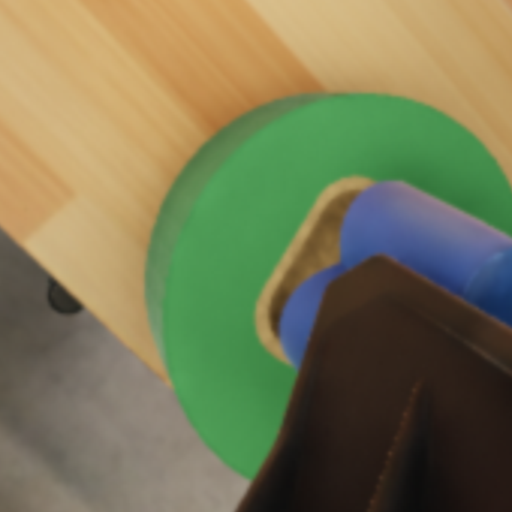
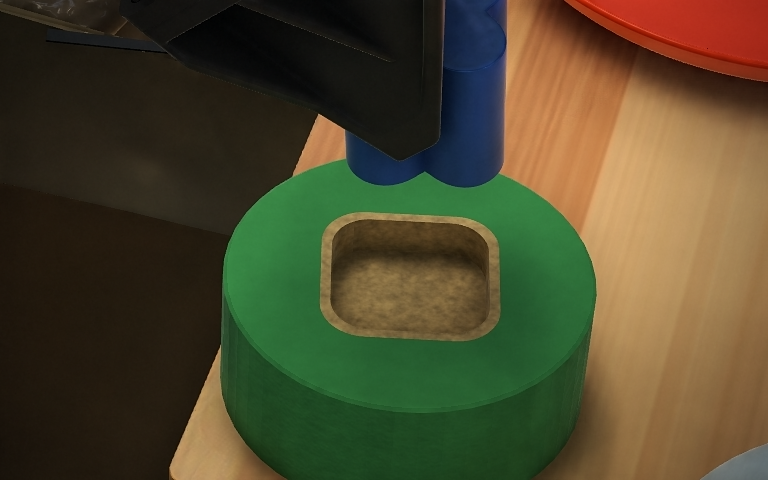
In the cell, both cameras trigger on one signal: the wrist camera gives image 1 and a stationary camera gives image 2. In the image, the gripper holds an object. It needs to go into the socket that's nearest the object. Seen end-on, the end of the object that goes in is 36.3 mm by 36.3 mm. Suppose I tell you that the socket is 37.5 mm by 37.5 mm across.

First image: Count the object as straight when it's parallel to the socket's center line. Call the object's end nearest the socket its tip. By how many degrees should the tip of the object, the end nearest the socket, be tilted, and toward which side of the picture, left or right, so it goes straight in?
4° to the right
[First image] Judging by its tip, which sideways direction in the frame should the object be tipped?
Right
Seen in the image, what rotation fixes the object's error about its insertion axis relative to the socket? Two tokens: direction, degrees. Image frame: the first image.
anticlockwise 2
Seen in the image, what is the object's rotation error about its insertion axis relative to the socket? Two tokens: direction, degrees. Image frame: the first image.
clockwise 2
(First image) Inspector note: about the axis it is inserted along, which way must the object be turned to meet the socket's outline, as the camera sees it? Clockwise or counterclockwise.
counterclockwise
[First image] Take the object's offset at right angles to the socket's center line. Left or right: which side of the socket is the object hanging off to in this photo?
left
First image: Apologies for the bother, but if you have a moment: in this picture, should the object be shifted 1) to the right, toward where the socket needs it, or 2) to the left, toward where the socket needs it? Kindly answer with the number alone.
1
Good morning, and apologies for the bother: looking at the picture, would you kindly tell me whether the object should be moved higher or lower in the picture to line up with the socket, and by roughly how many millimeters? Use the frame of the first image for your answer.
Lower, by 7.4 mm
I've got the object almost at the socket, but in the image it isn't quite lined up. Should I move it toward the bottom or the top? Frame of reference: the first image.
bottom
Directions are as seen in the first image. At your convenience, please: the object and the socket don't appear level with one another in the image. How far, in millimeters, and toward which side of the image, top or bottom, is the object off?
Toward the top, 7.4 mm
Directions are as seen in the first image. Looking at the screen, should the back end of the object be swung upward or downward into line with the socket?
upward
